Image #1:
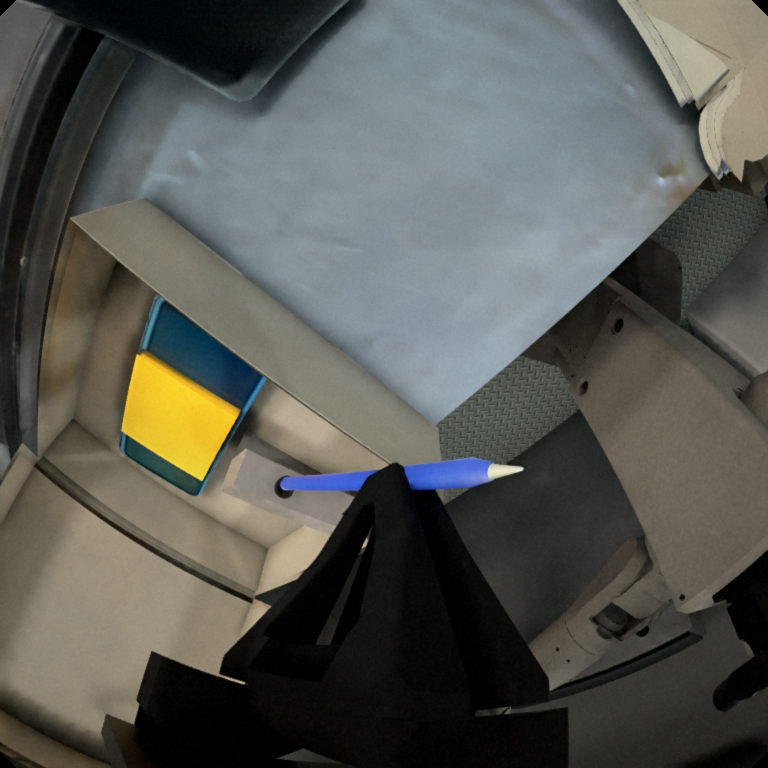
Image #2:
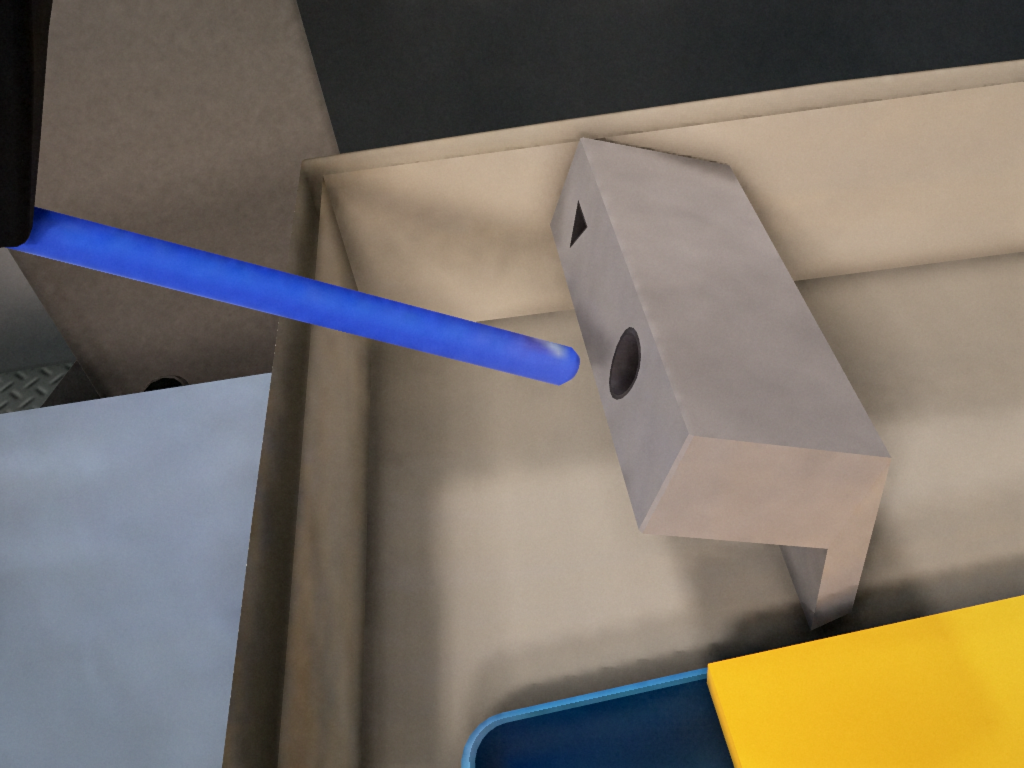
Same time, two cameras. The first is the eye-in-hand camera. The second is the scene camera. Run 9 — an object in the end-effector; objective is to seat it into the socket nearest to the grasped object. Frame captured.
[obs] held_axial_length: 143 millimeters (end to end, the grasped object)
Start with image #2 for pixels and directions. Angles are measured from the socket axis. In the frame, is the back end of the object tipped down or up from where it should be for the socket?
up
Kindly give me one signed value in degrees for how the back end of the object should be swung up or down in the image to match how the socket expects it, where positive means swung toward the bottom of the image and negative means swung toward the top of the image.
+7°
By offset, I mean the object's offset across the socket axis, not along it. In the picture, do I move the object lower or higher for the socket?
Move it higher in the picture.
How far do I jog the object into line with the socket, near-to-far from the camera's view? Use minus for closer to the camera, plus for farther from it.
+3.8 mm
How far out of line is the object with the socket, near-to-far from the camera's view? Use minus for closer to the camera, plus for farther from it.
-3.8 mm
